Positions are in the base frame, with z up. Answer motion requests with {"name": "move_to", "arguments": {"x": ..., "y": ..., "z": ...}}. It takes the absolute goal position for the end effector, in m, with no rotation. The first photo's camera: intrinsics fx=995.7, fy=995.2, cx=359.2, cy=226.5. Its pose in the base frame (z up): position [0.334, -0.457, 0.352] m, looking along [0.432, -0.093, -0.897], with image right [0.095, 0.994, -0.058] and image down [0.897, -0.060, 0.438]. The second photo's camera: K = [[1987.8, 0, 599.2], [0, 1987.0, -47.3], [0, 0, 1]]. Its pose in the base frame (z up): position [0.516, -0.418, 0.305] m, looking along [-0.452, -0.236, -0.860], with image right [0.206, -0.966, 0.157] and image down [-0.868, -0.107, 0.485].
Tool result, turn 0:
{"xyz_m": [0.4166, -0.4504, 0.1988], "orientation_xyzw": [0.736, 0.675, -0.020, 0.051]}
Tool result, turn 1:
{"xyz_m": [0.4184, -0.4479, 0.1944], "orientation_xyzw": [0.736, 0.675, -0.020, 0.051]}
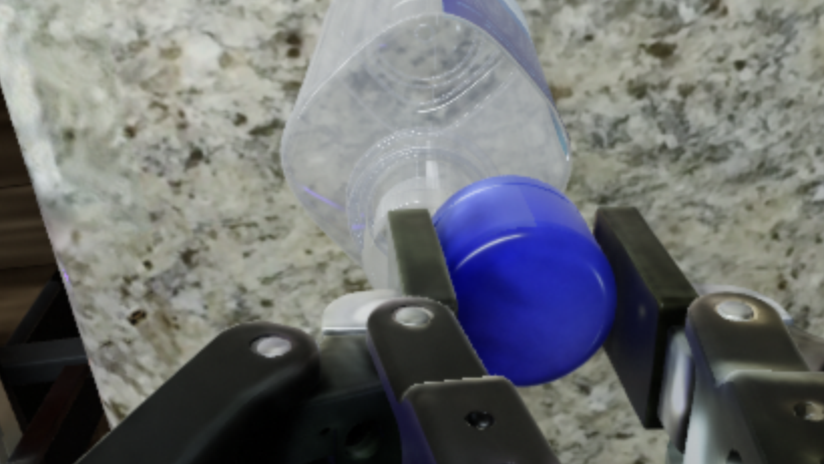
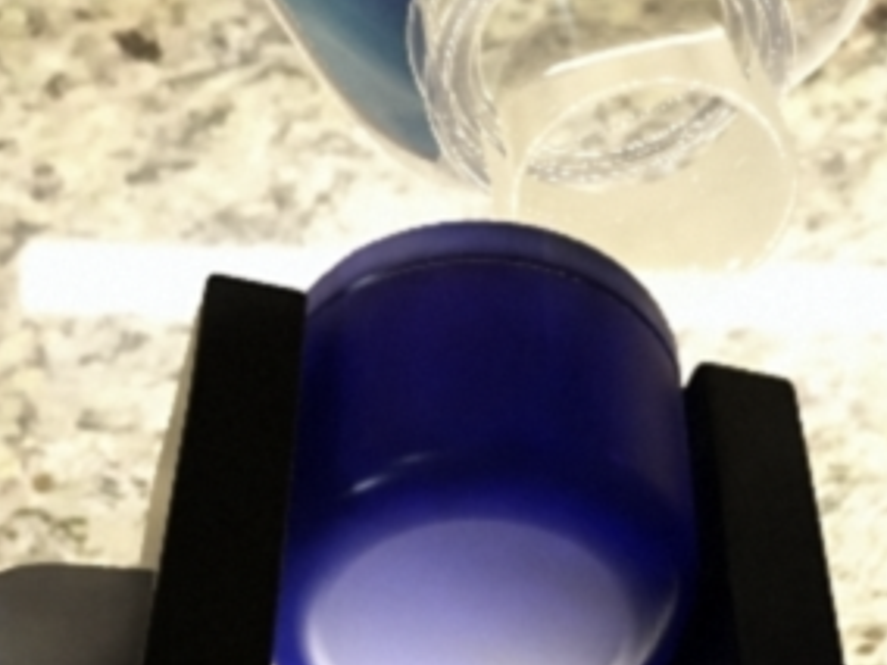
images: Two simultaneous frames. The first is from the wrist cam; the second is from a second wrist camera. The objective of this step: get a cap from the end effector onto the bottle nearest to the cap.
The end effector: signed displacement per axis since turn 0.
[0.0018, 0.0025, -0.0044]
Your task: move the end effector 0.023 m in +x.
{"name": "move_to", "arguments": {"x": 0.4414, "y": -0.4479, "z": 0.1944}}
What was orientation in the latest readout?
[0.736, 0.675, -0.020, 0.051]
